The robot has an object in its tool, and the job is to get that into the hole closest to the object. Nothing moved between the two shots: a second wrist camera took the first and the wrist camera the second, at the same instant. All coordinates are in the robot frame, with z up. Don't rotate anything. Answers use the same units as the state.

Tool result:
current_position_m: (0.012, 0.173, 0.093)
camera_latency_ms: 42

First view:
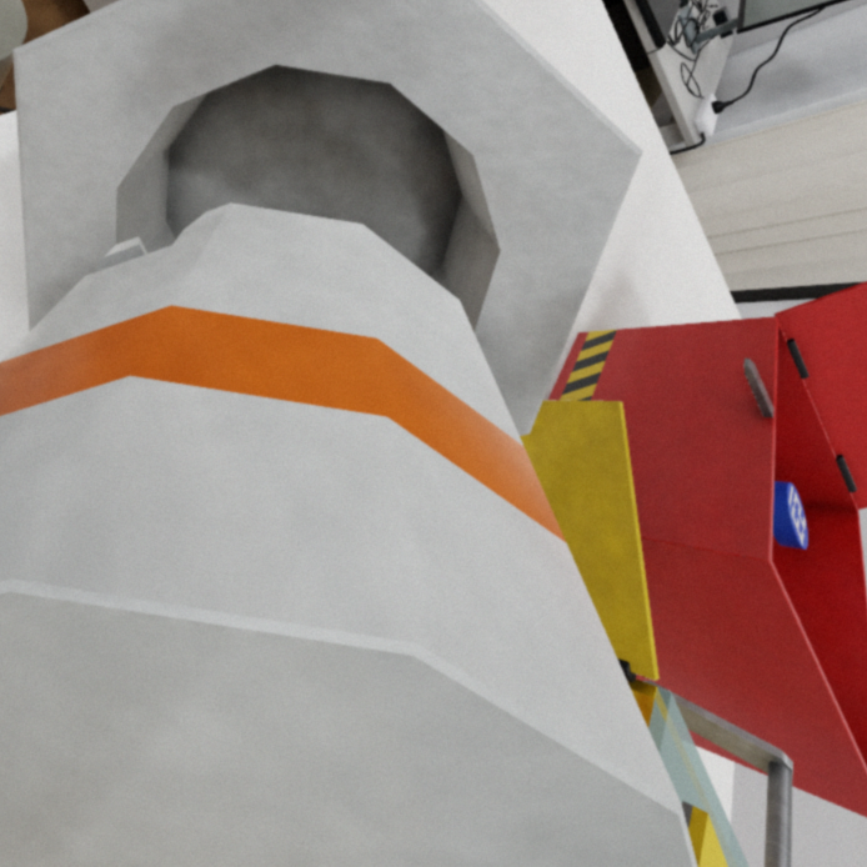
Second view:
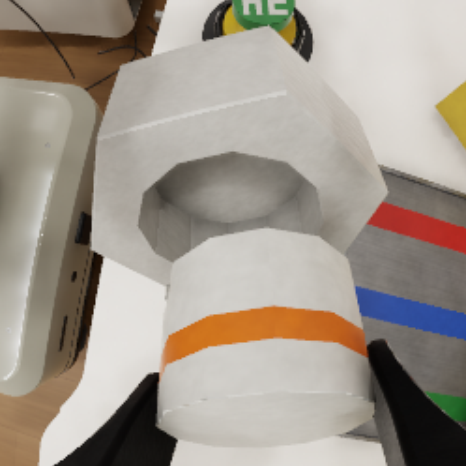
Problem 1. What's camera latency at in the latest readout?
42 ms
